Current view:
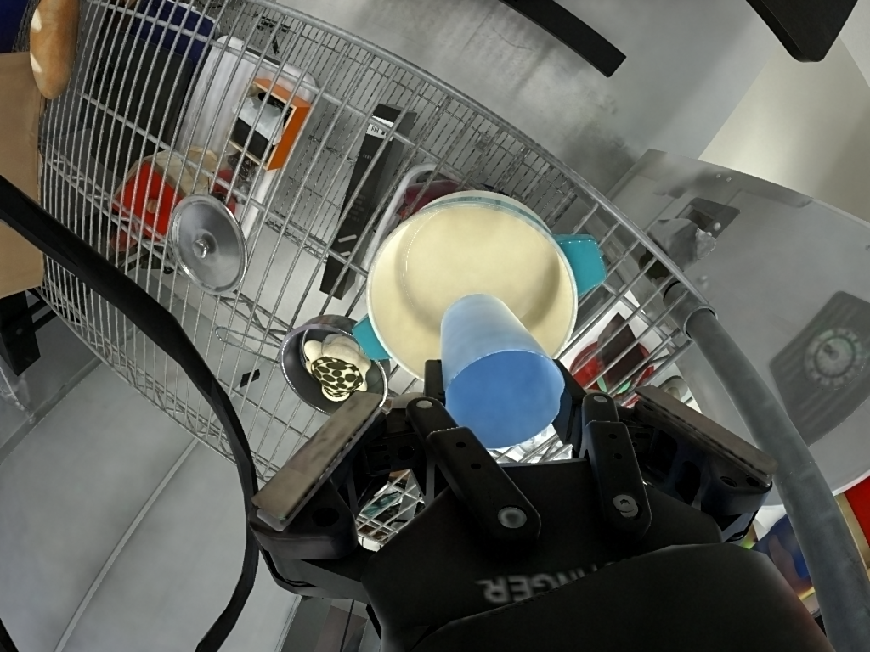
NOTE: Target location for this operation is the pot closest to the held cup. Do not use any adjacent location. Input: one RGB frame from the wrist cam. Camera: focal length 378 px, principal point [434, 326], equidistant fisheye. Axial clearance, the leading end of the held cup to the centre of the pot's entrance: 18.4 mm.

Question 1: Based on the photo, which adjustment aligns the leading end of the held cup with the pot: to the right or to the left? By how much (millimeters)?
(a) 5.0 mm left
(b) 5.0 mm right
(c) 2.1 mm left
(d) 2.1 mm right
a
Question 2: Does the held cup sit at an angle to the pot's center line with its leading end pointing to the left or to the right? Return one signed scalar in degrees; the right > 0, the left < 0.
-13
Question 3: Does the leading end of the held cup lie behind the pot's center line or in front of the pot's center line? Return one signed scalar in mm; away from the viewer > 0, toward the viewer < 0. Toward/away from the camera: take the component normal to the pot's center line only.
-1.7
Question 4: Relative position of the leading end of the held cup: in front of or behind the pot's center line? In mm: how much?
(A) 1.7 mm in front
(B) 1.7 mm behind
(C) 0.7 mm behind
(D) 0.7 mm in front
A
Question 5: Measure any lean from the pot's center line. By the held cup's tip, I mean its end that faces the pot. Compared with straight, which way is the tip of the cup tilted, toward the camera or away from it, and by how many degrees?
Away from the camera, 5°
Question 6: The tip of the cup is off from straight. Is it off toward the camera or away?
away
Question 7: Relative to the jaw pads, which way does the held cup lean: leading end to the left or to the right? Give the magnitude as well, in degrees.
Left, 3°
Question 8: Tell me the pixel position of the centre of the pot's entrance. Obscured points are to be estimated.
[469, 310]
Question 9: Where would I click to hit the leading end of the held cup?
[476, 325]
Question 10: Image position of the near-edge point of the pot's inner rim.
[485, 208]
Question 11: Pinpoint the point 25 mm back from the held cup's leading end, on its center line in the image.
[485, 349]
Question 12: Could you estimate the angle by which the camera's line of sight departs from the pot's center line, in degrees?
29°
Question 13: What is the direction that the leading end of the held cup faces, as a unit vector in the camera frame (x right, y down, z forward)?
[-0.07, -0.45, 0.89]
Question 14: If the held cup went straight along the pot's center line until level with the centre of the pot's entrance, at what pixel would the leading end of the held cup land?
[478, 309]
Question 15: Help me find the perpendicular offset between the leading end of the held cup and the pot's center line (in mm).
5.3 mm
